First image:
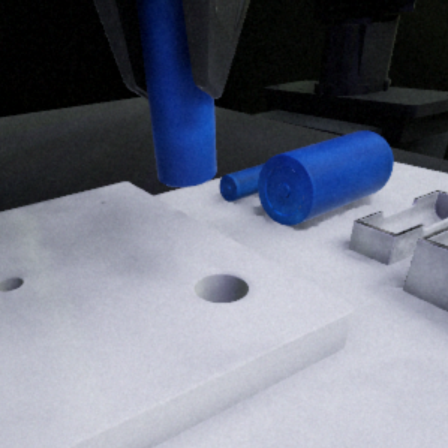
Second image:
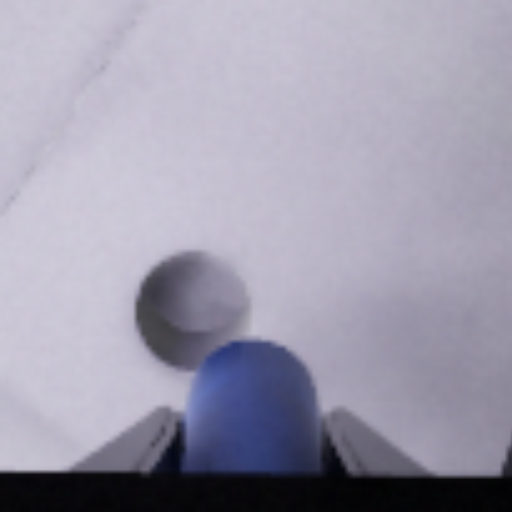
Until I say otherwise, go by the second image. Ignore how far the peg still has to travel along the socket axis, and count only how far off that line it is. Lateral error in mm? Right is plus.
9 mm
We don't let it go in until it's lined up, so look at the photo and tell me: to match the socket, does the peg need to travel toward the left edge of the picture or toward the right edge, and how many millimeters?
Toward the left edge, 9 mm
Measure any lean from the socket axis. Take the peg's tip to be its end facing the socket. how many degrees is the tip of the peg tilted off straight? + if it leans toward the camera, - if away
-6°
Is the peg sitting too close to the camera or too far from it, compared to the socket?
Too close
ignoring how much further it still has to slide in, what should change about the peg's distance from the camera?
make it farther
